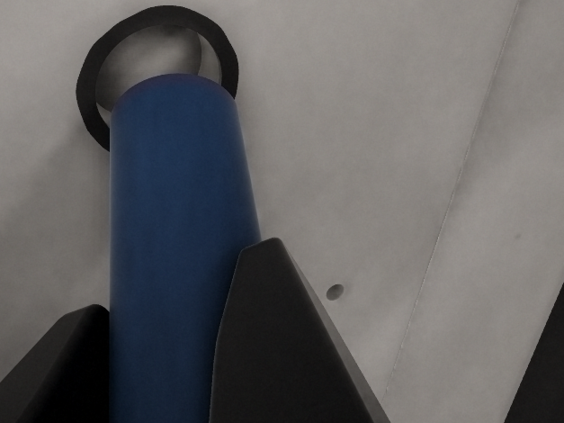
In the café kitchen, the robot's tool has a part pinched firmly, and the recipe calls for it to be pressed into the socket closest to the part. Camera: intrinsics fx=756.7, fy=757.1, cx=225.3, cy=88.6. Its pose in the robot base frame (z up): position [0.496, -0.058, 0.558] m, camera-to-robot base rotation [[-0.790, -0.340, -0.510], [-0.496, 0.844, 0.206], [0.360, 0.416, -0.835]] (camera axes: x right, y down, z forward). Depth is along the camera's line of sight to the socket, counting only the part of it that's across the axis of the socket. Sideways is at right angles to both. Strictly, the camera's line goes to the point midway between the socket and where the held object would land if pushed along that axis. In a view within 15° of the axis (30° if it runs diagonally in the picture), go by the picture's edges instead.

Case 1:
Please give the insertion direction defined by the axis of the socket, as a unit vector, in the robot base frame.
[0.00, 0.00, -1.00]
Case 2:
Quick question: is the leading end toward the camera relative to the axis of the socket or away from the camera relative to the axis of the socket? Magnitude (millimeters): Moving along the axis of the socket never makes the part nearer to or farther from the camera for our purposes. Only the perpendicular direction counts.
away, 1.7 mm
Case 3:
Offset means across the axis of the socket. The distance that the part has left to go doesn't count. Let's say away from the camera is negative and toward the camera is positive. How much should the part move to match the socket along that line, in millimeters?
+1.7 mm
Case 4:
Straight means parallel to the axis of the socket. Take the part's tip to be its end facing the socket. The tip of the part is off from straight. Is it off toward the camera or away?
toward
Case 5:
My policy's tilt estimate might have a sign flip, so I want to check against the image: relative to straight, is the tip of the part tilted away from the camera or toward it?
The tip is tilted toward the camera.
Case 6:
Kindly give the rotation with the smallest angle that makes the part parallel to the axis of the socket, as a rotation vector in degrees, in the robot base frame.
[20, -4, 0]
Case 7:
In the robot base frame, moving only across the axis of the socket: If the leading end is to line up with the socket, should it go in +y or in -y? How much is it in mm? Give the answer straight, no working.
-y, 1.6 mm
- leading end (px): [174, 119]
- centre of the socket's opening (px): [160, 86]
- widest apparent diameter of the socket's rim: 132 px
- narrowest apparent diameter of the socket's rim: 114 px
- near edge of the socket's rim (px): [126, 36]
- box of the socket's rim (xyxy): [95, 24, 222, 144]
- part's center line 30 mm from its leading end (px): [195, 336]
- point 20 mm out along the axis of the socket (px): [213, 162]
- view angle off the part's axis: 44°
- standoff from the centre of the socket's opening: 5.9 mm
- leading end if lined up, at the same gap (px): [174, 106]
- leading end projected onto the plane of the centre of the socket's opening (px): [161, 99]
